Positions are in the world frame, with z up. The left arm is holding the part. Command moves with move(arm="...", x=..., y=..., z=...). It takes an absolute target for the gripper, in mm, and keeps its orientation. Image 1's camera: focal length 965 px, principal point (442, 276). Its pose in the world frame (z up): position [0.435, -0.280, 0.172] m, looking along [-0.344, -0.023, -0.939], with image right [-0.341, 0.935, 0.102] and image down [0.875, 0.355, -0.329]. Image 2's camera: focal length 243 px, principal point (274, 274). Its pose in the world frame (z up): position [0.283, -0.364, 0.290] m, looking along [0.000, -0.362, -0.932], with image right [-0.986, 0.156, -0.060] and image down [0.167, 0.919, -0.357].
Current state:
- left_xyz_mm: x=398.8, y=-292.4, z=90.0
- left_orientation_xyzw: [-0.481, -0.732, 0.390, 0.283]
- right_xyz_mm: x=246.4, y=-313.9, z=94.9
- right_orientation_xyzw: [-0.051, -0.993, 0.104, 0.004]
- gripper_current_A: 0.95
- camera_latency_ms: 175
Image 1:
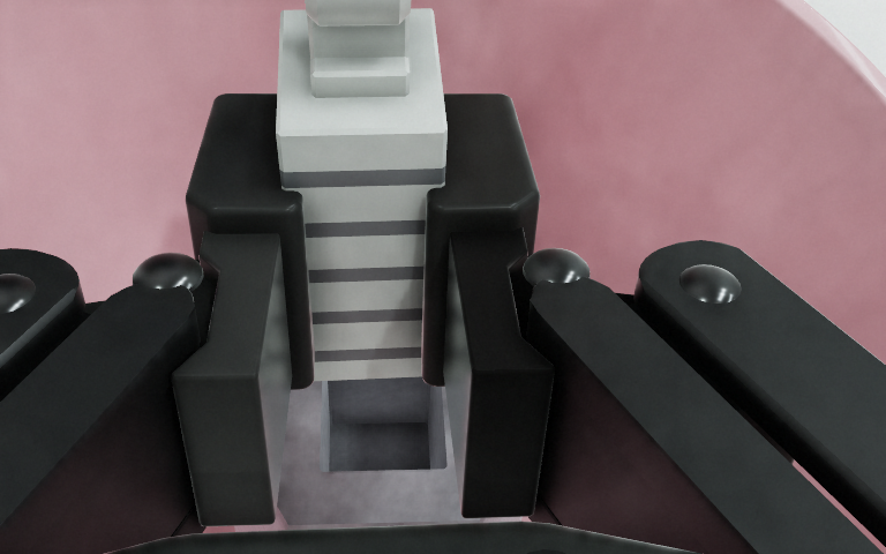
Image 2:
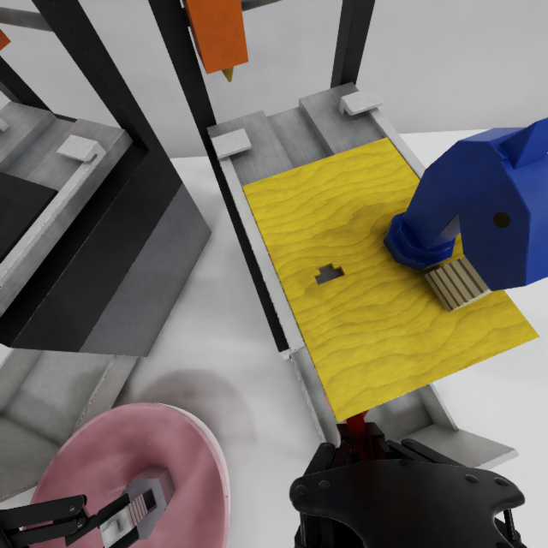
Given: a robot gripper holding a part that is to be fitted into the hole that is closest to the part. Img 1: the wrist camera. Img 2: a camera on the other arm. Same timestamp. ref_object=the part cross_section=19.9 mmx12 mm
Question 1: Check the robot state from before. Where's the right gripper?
x=246.4, y=-313.9, z=94.9
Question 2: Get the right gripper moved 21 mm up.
move(arm="right", x=246.4, y=-313.9, z=115.9)
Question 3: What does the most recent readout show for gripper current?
0.95 A
